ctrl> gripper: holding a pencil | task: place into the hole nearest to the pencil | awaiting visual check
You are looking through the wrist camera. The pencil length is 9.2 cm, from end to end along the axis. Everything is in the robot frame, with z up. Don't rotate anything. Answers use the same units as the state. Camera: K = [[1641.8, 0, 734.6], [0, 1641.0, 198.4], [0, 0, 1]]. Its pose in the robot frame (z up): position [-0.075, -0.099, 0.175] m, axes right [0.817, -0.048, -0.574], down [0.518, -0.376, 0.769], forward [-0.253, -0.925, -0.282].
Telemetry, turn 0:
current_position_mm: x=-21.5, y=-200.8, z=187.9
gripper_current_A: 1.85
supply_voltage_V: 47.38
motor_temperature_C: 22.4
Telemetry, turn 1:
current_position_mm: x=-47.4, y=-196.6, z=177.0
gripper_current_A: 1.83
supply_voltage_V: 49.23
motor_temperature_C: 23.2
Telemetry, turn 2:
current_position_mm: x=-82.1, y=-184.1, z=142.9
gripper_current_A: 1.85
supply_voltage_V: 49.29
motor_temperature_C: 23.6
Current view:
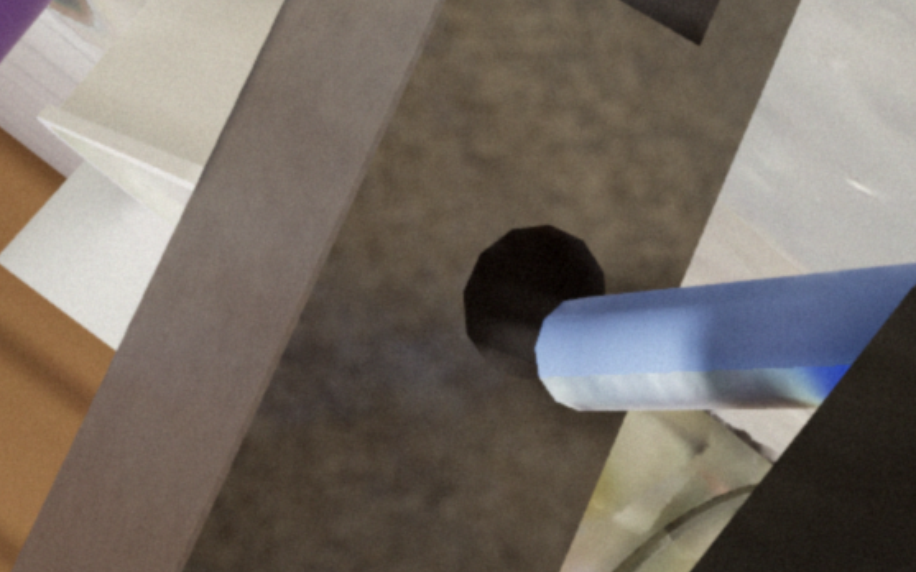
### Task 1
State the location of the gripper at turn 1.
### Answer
x=-47.4, y=-196.6, z=177.0
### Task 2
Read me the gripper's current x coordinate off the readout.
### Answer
-82.1
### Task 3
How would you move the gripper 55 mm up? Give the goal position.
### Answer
x=-82.1, y=-184.1, z=197.9
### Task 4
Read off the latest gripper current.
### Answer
1.85 A
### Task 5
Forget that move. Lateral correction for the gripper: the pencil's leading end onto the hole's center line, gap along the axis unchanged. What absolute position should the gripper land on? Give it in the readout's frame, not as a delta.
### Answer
x=-83.5, y=-182.8, z=140.8
